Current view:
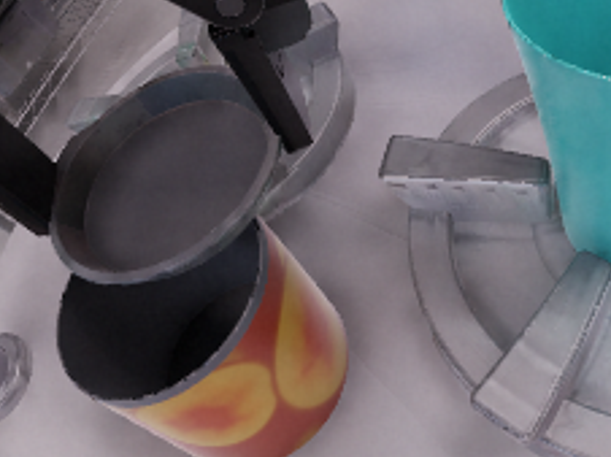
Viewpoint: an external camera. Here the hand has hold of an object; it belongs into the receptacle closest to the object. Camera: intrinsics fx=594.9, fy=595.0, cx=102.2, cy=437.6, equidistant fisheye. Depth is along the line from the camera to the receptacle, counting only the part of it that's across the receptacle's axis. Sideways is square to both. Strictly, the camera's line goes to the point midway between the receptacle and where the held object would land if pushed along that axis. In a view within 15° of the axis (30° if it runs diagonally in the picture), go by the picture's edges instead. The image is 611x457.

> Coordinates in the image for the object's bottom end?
[173, 183]
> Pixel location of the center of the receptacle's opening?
[148, 284]
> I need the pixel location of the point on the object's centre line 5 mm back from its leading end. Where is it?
[162, 172]
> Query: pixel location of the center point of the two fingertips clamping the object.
[179, 179]
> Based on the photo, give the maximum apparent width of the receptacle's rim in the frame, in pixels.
243
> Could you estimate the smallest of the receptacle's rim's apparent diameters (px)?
163
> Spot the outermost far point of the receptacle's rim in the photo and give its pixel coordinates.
[100, 232]
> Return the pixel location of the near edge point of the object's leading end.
[240, 236]
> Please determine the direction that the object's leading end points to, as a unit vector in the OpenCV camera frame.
[0.60, 0.26, 0.75]
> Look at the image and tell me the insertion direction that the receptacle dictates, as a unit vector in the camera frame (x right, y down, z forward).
[0.64, 0.30, 0.71]
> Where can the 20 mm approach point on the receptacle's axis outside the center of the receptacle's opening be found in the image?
[95, 242]
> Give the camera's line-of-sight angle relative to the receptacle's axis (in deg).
49
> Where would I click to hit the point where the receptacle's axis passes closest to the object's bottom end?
[132, 271]
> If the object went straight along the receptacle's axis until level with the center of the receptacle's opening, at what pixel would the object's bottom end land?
[187, 198]
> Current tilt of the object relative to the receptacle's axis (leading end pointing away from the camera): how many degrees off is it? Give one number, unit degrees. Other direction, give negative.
4
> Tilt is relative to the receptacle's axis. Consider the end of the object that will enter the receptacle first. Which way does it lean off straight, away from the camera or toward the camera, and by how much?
Away from the camera, 4°
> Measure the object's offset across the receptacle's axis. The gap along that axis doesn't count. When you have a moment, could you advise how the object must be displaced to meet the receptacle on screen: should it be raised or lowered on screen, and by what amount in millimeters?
Lowered, 23 mm
